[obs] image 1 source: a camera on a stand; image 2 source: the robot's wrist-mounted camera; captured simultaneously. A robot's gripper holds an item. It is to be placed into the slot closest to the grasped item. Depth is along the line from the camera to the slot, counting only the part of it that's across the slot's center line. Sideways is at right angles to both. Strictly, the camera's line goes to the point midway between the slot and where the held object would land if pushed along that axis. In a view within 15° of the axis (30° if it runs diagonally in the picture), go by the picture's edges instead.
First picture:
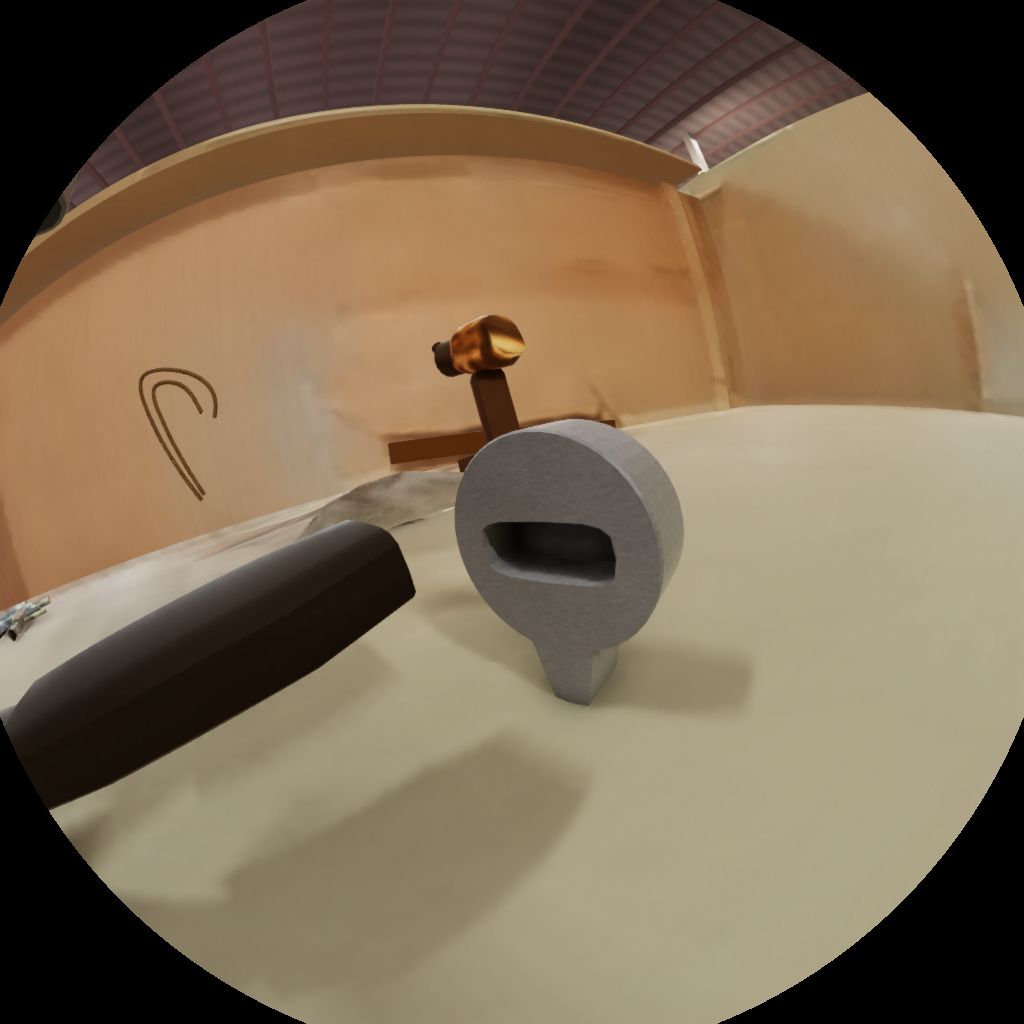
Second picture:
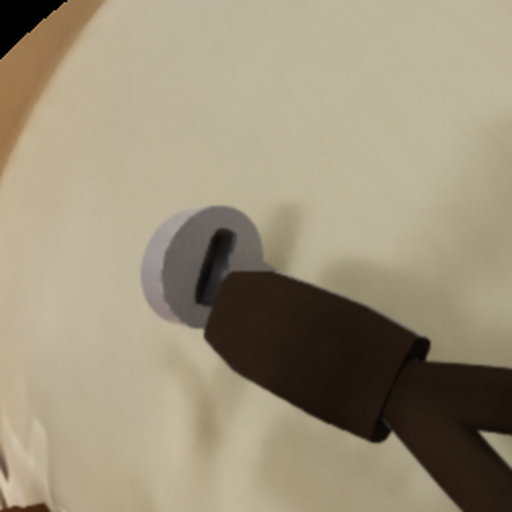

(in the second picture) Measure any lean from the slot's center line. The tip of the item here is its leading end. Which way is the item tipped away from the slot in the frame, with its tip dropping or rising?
rising
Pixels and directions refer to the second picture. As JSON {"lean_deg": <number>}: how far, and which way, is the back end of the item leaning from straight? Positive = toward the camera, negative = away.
{"lean_deg": -4}
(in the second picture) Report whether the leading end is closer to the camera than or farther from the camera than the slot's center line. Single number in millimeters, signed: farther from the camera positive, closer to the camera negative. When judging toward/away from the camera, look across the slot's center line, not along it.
-12.0
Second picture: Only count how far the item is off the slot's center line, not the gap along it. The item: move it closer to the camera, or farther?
Farther
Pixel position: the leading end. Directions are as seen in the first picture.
[375, 554]
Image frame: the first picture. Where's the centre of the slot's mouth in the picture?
[542, 553]
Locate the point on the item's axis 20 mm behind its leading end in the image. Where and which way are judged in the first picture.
[283, 603]
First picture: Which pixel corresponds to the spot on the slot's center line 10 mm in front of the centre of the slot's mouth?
[515, 572]
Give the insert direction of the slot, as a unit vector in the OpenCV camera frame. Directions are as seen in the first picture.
[0.59, -0.31, 0.75]
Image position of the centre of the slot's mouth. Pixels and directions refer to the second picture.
[215, 267]
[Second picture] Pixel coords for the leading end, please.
[225, 308]
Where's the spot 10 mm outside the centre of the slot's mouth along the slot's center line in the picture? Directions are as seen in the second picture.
[229, 268]
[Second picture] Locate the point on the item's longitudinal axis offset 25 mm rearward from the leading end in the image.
[269, 325]
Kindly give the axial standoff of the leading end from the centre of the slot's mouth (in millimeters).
29.5
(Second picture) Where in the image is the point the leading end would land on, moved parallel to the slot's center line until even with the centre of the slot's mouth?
[185, 301]
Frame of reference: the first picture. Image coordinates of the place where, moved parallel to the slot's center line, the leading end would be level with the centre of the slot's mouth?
[476, 508]
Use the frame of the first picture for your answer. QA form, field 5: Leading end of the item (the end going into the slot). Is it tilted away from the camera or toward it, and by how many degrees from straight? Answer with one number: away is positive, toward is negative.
-8°
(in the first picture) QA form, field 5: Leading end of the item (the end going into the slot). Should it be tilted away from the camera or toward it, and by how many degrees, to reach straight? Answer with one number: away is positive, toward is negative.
8°
